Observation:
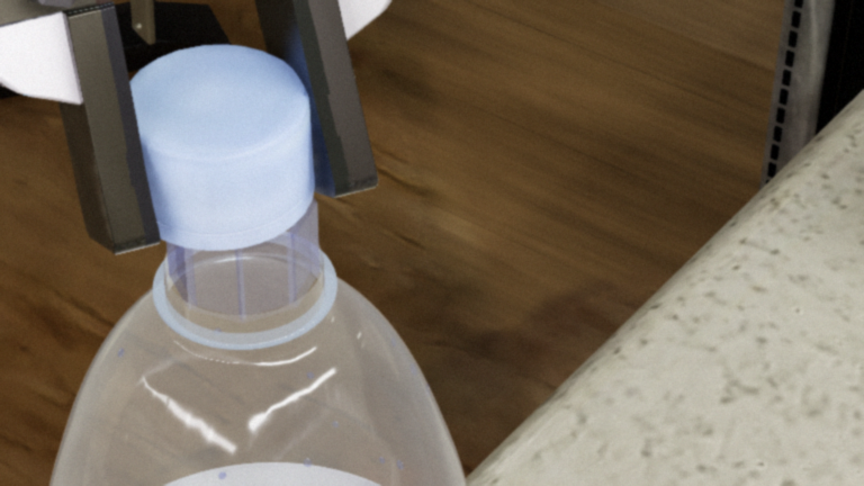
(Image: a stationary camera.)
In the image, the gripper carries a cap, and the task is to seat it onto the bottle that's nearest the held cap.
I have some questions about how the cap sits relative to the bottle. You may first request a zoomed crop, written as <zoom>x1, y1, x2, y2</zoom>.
<zoom>20, 0, 390, 370</zoom>
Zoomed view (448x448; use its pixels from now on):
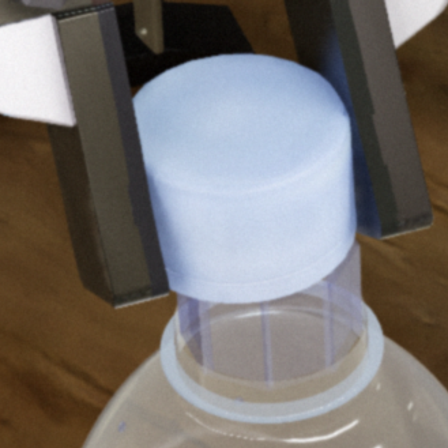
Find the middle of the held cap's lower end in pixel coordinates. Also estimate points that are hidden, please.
[242, 229]
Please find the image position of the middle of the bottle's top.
[266, 246]
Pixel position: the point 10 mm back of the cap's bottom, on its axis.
[238, 170]
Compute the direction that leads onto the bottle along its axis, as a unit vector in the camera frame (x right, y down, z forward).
[-0.01, 0.77, 0.64]
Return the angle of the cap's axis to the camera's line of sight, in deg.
50
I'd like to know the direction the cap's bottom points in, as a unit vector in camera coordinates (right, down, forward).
[0.00, 0.75, 0.66]
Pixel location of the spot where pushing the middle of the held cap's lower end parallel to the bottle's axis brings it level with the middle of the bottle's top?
[244, 252]
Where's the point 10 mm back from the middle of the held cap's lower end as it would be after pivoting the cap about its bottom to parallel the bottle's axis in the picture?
[238, 168]
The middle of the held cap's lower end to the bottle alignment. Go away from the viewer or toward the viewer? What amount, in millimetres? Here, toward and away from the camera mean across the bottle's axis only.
0.9 mm away
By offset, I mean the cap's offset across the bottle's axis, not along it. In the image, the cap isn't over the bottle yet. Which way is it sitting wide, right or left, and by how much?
Left, 3.0 mm
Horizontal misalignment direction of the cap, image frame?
left
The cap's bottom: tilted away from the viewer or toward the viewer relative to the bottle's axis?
away
